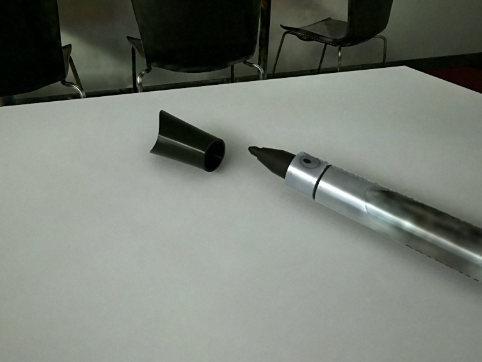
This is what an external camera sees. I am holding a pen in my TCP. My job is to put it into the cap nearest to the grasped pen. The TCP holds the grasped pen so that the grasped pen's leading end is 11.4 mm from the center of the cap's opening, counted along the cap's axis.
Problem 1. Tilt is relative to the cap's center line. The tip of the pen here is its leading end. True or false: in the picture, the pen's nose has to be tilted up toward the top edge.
False

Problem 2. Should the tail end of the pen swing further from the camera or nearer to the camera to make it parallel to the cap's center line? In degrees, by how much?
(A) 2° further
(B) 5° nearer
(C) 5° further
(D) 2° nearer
A

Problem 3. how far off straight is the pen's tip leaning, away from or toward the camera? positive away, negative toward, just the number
+2°

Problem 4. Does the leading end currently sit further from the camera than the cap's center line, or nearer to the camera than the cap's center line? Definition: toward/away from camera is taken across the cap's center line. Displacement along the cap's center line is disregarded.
further

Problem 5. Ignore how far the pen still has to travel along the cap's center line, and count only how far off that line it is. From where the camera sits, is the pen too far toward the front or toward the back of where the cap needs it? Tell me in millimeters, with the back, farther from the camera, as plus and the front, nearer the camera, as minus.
+5.3 mm
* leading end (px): [248, 148]
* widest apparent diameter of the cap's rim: 31 px
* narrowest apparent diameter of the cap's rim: 17 px
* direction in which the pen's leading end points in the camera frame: [-0.78, -0.41, 0.47]
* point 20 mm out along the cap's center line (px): [252, 171]
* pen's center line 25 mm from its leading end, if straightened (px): [299, 168]
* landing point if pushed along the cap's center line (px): [227, 139]
